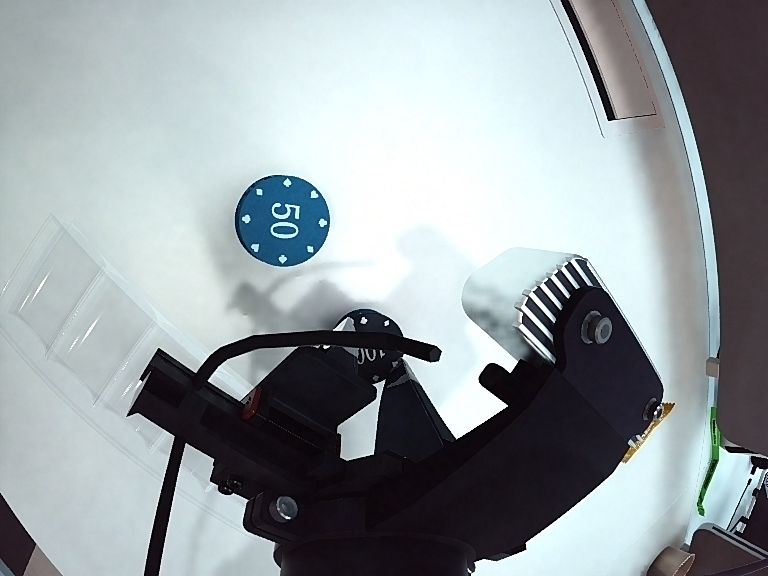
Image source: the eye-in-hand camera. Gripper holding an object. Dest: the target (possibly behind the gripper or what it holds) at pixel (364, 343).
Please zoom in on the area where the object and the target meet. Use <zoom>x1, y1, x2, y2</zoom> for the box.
<zoom>290, 260, 450, 420</zoom>
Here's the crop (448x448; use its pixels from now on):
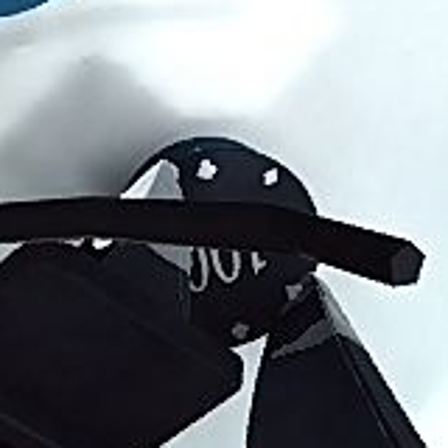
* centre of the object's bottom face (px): (218, 248)
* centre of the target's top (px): (209, 232)
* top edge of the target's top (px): (209, 138)
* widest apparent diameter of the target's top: 187 px
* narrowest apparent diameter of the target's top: 176 px
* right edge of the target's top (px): (299, 226)
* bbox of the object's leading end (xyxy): [116, 145, 315, 344]
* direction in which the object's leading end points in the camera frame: [-0.34, -0.16, 0.93]
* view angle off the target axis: 20 degrees
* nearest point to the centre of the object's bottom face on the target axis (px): (241, 259)
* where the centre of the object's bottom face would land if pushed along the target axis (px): (189, 221)

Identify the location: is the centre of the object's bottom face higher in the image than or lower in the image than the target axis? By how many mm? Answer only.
higher, 2.6 mm

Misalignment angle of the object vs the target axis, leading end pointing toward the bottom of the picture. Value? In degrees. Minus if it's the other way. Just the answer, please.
-4

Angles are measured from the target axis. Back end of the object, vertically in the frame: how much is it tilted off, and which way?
4°, down
